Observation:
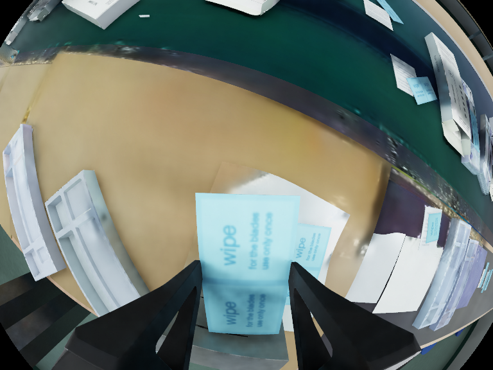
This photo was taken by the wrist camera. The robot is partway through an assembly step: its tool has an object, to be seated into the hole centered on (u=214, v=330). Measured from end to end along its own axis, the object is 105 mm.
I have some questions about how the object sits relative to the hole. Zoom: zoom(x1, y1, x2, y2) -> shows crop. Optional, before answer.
zoom(110, 110, 370, 370)
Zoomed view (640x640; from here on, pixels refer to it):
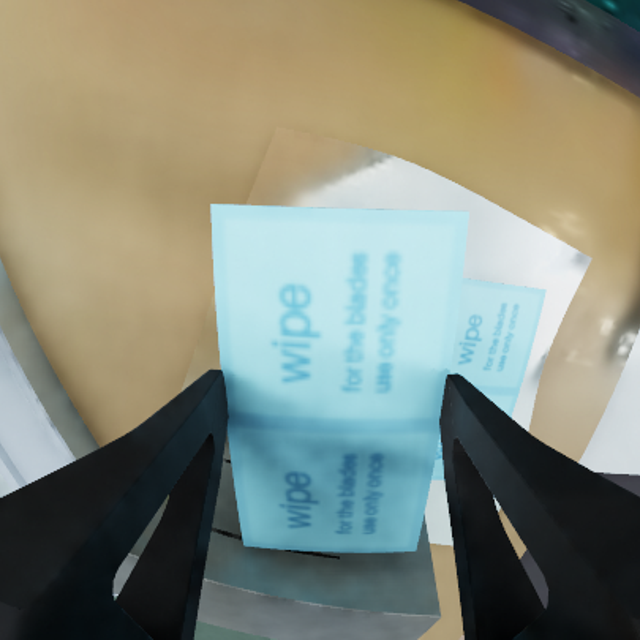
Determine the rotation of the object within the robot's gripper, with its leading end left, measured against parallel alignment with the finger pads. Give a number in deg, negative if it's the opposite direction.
0
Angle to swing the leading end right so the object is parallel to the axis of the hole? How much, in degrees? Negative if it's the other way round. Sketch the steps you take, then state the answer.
Leading end at (329, 551)
50 mm back along its center line: (333, 433)
If it were straight, that would be at (390, 441)
The difference has a component of 55.7 px left
At about 4.17 px/mm, that's 55.7 / 4.17 = 13.4 mm
Its tail end leans asin(13.4 / 50) = 16° that way, so its leading end points right
So: -16
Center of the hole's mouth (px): (257, 542)
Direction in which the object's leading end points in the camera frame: [-0.03, 0.98, 0.19]
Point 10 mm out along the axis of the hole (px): (264, 525)
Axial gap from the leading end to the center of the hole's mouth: 7.5 mm
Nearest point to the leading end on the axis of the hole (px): (263, 529)
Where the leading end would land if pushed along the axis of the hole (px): (322, 563)
